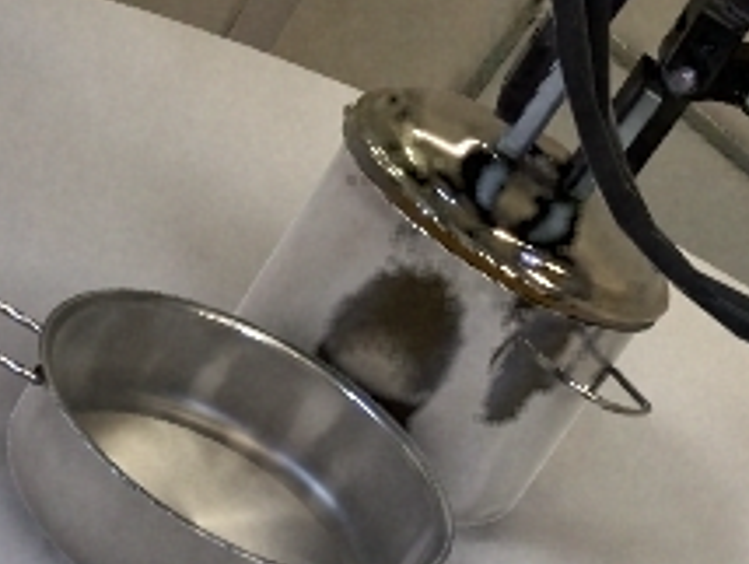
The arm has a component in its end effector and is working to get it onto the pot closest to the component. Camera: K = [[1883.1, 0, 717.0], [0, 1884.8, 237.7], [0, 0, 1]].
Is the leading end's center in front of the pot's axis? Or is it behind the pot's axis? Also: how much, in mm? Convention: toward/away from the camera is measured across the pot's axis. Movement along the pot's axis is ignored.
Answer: Can't tell exactly from this view: probably between 5 mm in front and 8 mm behind. I'd look again from closer, or from another side.
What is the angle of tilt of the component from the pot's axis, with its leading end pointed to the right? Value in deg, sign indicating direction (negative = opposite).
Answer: -1
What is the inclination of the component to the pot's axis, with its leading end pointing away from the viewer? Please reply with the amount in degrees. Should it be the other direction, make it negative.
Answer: 2
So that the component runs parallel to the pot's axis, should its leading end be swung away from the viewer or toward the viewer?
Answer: toward
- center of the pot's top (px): (505, 216)
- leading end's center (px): (516, 202)
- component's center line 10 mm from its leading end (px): (537, 172)
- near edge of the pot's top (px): (471, 266)
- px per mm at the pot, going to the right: 3.9
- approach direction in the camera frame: [-0.56, 0.79, 0.24]
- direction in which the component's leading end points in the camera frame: [-0.57, 0.77, 0.27]
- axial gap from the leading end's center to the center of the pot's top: 5 mm
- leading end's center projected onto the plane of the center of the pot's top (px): (506, 217)
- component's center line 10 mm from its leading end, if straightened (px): (537, 171)
